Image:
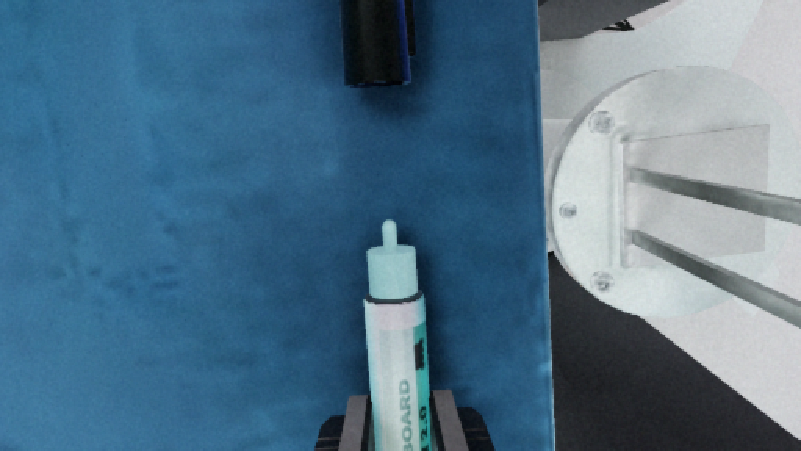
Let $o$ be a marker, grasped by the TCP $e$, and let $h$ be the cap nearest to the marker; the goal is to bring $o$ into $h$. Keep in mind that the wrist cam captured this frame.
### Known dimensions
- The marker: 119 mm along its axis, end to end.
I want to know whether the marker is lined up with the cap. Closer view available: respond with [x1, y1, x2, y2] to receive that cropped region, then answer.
[170, 10, 560, 400]
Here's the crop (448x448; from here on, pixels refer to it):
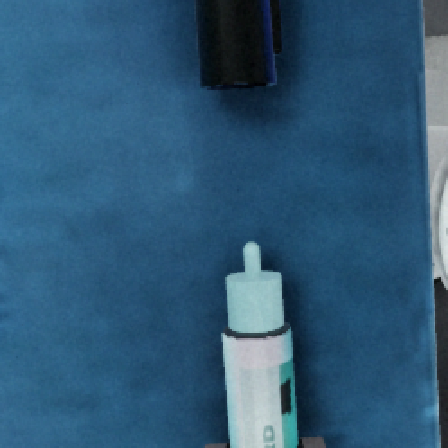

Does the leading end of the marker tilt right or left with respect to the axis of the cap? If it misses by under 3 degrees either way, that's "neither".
neither

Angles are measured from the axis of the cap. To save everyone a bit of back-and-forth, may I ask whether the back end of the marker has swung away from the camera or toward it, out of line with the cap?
Toward

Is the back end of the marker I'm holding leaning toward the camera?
Yes.

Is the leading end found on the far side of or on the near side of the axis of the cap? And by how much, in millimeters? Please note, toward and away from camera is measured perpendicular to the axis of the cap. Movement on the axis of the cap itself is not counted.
Unclear from this view: somewhere between 12.0 mm to the near side and 11.0 mm to the far side. A closer look or another angle would help.
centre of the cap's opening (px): (238, 86)
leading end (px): (251, 241)
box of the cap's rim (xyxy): [205, 83, 270, 89]
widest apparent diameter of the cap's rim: 66 px
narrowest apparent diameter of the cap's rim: 5 px
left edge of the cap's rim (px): (205, 88)
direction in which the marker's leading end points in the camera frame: [-0.06, -0.99, -0.15]
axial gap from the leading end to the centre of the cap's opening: 33.5 mm
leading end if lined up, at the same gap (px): (249, 241)
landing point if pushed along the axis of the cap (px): (239, 86)
